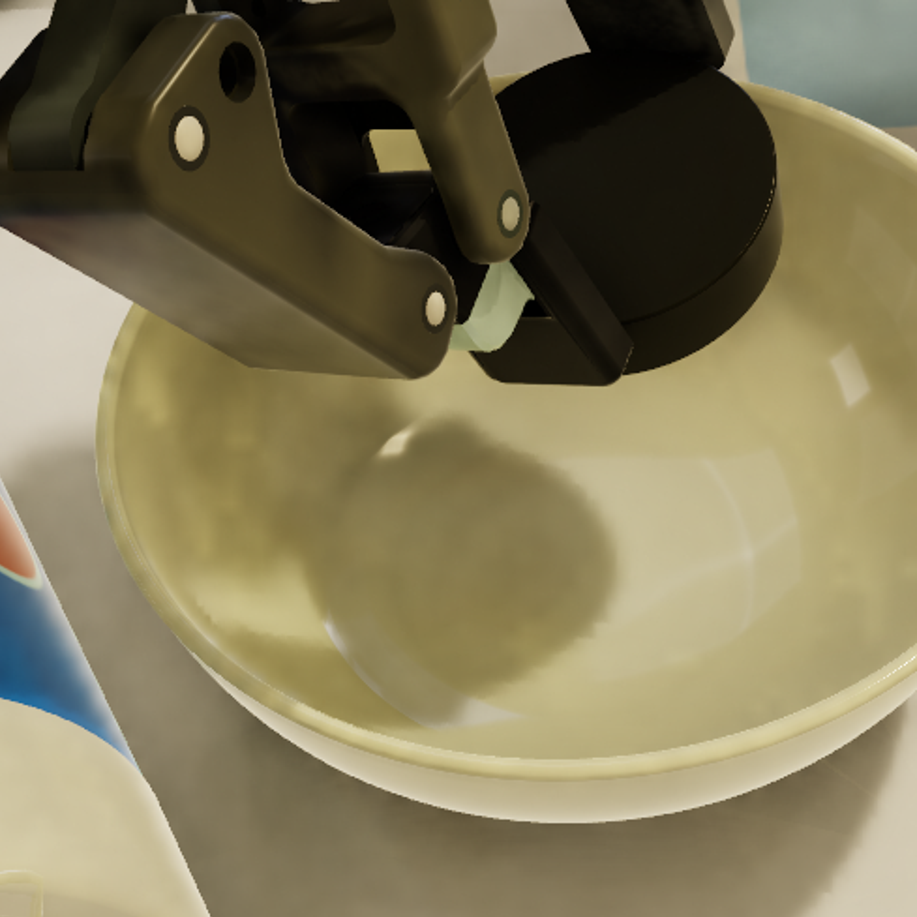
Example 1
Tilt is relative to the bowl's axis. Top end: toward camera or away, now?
toward
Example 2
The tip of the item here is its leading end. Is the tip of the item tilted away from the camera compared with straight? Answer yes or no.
yes
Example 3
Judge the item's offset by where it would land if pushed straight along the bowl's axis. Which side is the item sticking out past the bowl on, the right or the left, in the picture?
right
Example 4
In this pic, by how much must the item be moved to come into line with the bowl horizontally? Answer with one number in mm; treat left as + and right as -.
+9.7 mm
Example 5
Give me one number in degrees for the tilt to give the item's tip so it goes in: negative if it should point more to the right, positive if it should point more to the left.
+7°
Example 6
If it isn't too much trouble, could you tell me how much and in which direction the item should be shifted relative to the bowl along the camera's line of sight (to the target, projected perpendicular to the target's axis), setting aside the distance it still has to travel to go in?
18.5 mm toward the camera
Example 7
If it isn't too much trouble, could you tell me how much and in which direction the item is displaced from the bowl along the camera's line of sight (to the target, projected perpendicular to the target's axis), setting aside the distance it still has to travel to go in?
18.5 mm away from the camera
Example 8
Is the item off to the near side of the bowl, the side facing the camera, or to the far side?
far
